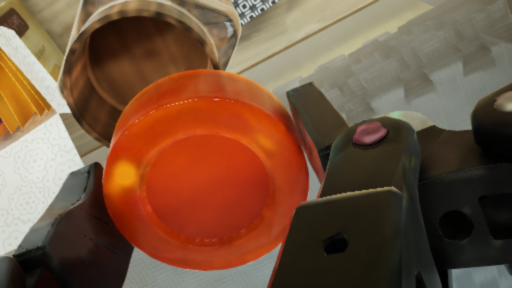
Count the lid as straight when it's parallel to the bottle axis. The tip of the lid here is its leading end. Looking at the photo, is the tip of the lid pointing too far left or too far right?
It's pointing too far right.
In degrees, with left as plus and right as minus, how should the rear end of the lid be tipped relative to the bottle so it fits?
-3°
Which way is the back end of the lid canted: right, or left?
It's canted left.
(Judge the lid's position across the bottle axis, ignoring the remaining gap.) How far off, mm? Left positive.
-15.2 mm
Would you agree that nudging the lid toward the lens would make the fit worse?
No
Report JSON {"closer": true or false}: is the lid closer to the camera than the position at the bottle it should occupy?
{"closer": false}
